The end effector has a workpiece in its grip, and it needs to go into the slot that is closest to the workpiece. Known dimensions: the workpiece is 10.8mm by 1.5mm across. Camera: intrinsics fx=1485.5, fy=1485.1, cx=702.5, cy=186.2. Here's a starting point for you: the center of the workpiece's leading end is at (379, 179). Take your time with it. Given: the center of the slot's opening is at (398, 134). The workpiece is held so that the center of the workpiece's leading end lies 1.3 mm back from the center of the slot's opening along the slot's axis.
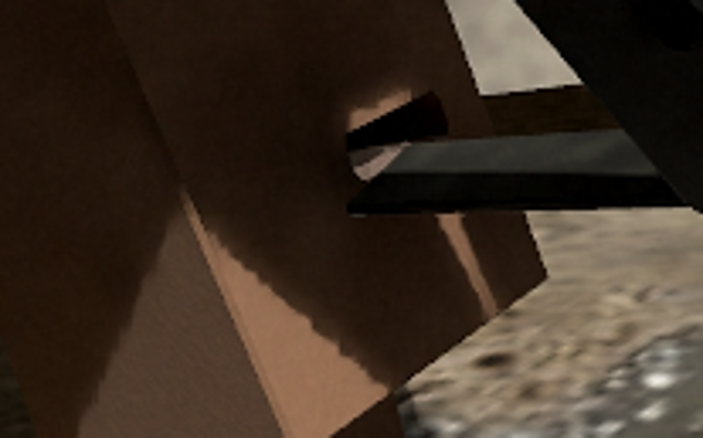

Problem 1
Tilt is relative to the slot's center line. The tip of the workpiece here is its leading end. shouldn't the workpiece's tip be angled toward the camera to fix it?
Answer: yes
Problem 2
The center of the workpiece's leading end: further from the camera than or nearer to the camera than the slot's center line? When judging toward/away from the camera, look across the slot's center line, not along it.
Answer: nearer
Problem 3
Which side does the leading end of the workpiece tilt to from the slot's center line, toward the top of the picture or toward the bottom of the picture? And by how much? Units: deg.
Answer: 4° up
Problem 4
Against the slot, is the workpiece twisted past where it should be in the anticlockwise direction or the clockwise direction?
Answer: anticlockwise
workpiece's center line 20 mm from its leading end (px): (518, 172)
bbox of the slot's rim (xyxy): [341, 88, 452, 183]
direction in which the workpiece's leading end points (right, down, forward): [-0.78, 0.03, 0.63]
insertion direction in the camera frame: [-0.80, 0.10, 0.59]
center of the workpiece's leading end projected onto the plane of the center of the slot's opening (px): (371, 180)
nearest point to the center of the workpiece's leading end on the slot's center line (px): (407, 132)
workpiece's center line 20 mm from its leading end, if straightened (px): (524, 156)
